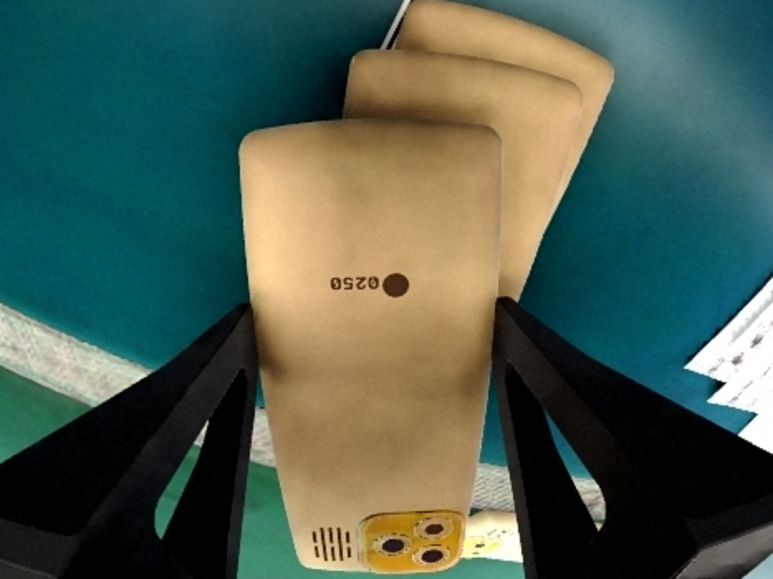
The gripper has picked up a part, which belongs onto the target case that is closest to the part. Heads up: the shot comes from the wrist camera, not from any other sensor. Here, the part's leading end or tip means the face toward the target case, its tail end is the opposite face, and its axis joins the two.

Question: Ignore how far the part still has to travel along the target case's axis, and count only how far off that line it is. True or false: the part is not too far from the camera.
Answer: False

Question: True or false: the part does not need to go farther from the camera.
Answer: True

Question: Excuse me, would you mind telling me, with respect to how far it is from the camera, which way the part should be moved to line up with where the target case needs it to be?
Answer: Nearer the camera

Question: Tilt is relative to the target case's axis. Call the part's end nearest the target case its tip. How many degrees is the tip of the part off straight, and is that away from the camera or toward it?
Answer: 16°, away from the camera

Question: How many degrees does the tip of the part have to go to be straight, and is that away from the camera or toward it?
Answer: 16°, toward the camera

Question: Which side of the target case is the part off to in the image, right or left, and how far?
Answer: Left, 14.4 mm

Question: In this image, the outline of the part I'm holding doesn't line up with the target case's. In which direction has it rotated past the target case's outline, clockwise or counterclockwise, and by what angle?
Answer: Counterclockwise, 8°.

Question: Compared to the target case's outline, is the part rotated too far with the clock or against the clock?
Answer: against
